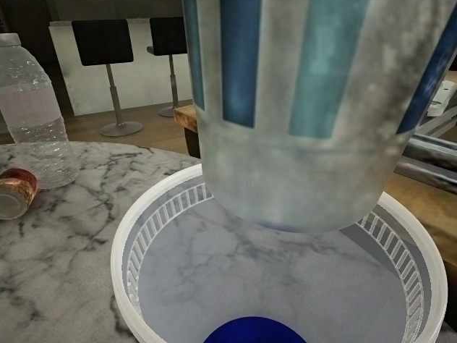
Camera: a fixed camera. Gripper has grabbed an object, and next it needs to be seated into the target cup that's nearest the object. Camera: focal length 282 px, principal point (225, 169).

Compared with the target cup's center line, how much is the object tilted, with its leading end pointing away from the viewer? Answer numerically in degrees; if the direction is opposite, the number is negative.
1
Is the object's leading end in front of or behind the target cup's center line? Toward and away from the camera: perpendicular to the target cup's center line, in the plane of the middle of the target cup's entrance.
Behind
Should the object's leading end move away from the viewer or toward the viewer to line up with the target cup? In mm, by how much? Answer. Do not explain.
Toward, 16 mm
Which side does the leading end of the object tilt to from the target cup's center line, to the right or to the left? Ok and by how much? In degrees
Left, 4°
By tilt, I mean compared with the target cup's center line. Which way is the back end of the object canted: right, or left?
It's canted right.
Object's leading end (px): (284, 181)
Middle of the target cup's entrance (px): (267, 220)
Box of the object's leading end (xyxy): [206, 147, 368, 236]
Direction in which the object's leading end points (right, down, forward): [-0.04, 0.86, 0.51]
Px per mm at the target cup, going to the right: 2.6
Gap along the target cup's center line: 9 mm
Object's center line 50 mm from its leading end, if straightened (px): (295, 52)
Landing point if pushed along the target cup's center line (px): (282, 198)
